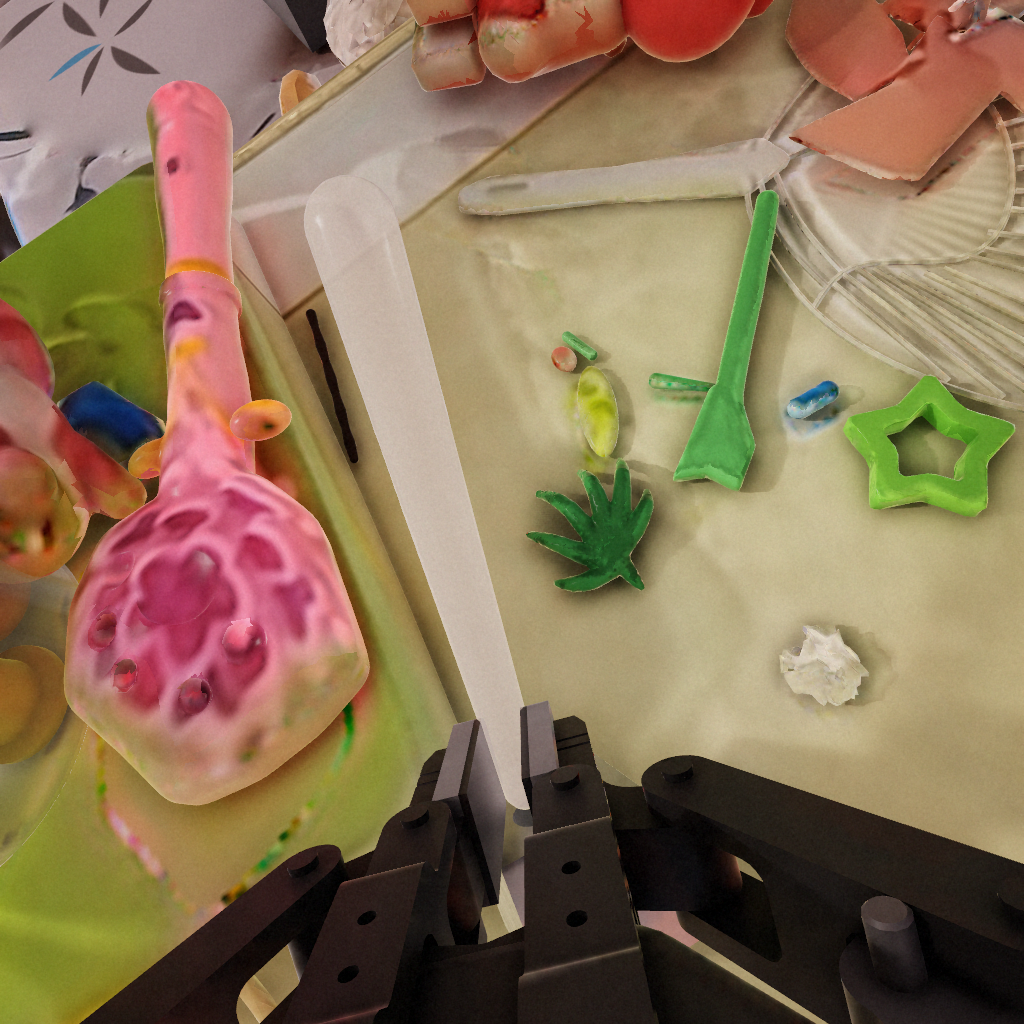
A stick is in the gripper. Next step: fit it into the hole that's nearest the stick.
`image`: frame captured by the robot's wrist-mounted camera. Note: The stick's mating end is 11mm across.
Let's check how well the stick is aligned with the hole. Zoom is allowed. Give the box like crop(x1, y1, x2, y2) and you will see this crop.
crop(430, 620, 650, 840)
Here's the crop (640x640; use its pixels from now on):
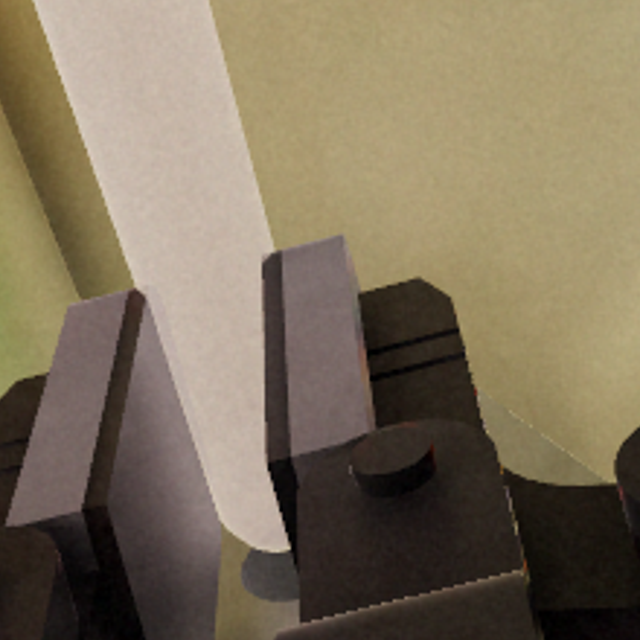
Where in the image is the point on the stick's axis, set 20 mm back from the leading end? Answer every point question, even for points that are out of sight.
(222, 316)
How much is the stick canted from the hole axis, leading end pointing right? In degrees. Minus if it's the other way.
-3
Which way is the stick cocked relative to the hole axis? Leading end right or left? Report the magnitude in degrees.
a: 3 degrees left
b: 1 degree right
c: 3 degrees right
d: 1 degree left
a
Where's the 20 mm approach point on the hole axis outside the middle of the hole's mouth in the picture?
(234, 326)
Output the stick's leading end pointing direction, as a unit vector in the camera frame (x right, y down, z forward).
[0.28, 0.95, 0.15]
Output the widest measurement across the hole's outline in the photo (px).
167
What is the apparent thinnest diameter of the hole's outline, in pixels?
83
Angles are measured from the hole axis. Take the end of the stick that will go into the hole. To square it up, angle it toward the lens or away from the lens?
Toward the lens
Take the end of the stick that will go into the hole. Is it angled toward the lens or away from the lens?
Away from the lens
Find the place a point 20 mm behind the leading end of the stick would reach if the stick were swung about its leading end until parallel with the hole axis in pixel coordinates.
(205, 314)
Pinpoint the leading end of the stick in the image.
(290, 537)
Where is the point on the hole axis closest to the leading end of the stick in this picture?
(309, 525)
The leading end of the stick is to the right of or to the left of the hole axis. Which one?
Left
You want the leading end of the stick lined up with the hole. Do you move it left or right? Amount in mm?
1.8 mm right
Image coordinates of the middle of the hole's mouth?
(318, 548)
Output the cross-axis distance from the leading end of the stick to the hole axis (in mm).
1.8
